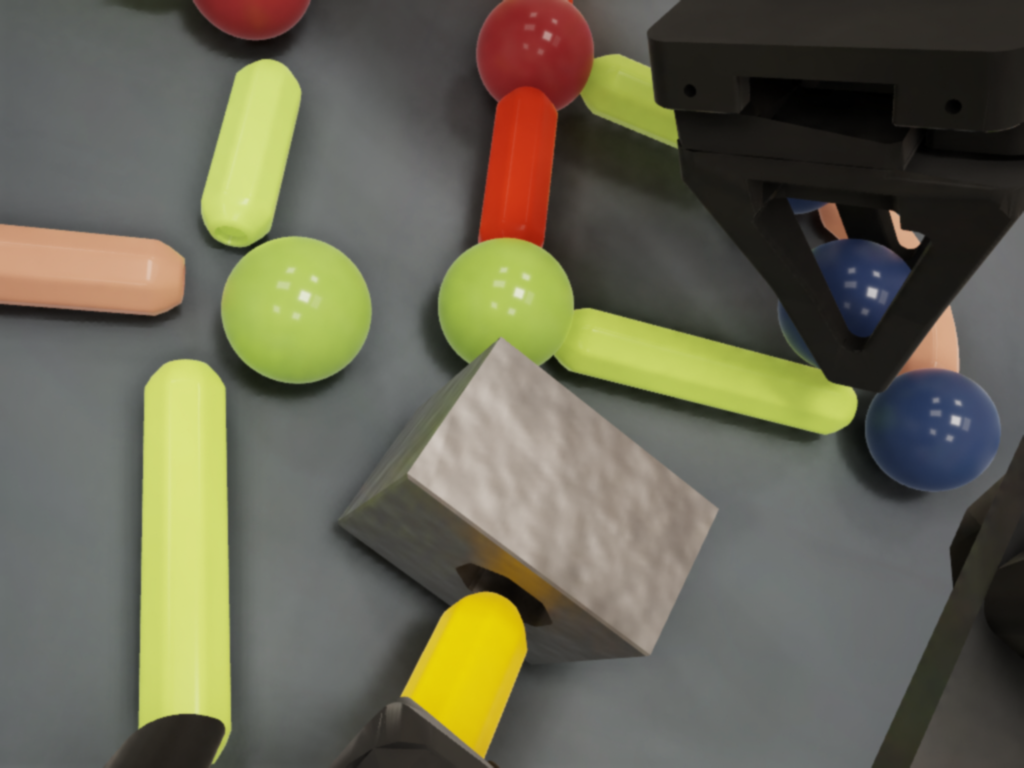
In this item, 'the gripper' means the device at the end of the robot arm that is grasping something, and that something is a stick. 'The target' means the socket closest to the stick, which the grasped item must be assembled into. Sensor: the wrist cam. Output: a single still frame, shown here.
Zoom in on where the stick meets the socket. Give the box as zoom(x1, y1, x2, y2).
zoom(340, 530, 560, 750)
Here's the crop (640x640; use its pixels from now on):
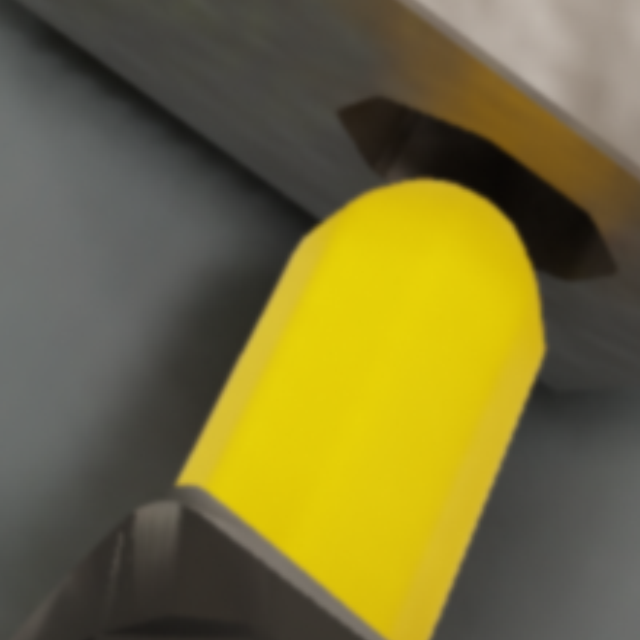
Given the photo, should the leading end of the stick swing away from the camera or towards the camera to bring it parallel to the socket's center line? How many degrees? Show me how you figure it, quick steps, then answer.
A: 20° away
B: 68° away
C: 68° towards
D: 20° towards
If it were straight, the stick would be seen about 74° from end-on
It's seen about 54° from end-on
Its tail end leans 74 - 54 = 20° towards the camera, so its leading end points away from the camera
Answer: D
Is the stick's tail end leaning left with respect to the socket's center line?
No
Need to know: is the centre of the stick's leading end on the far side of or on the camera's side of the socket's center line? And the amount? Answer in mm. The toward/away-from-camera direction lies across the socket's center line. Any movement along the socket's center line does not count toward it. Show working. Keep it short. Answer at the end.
Leading end at x=451, y=231, socket at x=475, y=191
Gap along the axis ≈ 2.9 mm
Pushed straight in, it lands at x=470, y=197
Its miss has a component of 8.0 px away from the camera
Scale that way ≈ 4.1 px/mm
Offset = 8.0 / 4.1 = 2.0 mm
Answer: 2.0 mm to the far side
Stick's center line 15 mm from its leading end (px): x=376, y=396
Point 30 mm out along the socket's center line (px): x=257, y=570
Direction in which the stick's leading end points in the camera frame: [0.33, -0.57, 0.76]
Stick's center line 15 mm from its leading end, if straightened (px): x=345, y=414
